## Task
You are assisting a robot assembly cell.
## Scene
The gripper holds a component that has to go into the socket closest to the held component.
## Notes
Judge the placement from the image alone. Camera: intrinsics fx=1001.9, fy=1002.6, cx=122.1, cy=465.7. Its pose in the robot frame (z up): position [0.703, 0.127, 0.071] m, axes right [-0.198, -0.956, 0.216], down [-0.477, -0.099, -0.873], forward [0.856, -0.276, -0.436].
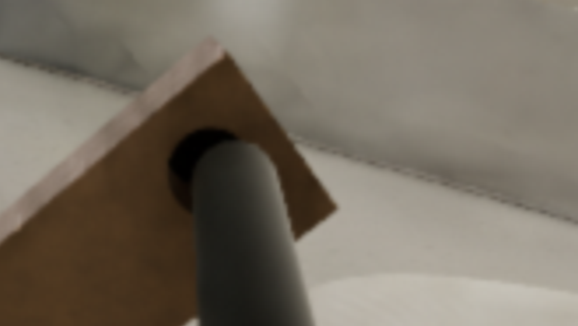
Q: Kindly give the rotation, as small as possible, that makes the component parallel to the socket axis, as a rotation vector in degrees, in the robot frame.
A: [2, 7, 0]

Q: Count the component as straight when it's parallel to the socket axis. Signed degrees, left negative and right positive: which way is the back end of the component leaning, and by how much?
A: -2°

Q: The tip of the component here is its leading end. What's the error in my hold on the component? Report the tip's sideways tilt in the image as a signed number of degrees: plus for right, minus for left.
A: 2°

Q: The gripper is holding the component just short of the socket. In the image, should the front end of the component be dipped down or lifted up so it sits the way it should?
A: down

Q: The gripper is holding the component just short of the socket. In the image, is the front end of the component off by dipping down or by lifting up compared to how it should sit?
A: up

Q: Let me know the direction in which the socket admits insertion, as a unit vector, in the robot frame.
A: [0.98, -0.22, 0.00]

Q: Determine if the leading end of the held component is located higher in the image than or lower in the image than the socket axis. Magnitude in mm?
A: 1 mm higher

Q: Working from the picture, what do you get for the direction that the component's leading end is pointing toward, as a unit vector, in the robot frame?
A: [0.97, -0.22, 0.13]
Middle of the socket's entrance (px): (210, 174)
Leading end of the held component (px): (234, 183)
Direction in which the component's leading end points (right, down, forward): [0.05, -0.55, 0.83]

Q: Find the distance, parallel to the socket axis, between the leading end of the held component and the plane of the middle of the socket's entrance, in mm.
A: Unclear when looking along the axis: probably 0 to 14 mm. A side view would settle it.
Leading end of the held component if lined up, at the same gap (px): (216, 189)
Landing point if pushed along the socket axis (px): (227, 168)
